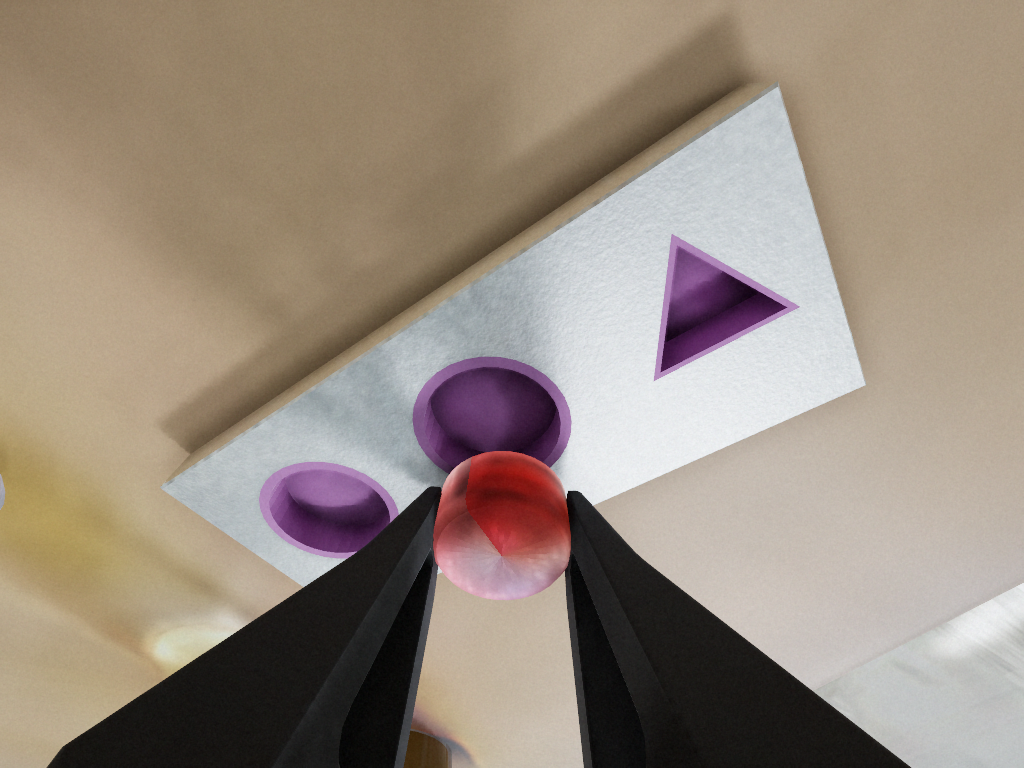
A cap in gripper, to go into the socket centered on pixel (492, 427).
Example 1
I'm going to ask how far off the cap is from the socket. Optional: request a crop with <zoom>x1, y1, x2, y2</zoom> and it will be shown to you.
<zoom>280, 230, 670, 620</zoom>
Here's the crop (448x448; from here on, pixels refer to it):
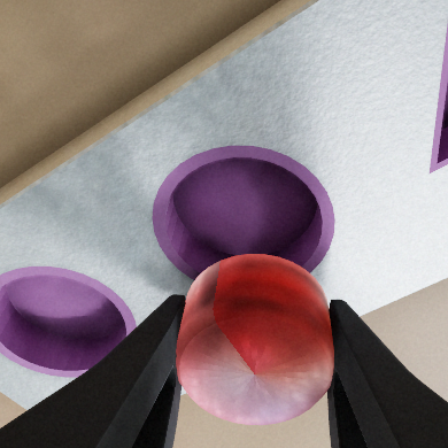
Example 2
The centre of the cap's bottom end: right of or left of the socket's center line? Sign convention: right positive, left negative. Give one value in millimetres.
3.5
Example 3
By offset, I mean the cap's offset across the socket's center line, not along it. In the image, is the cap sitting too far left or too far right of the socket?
Right
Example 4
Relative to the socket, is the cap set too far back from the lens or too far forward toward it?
Too far back from the lens, 20.5 mm.
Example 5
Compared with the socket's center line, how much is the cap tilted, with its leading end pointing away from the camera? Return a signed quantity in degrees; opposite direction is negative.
4.2
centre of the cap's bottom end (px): [257, 313]
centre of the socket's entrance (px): [244, 226]
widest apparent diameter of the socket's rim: 157 px
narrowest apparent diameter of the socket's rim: 127 px
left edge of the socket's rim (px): [163, 223]
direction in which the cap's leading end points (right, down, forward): [0.00, -0.46, 0.89]
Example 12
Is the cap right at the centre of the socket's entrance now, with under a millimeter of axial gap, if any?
no
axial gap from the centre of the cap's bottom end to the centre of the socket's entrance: 4.8 mm
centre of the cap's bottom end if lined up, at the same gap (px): [243, 240]
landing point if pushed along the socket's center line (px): [257, 298]
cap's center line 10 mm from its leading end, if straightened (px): [256, 349]
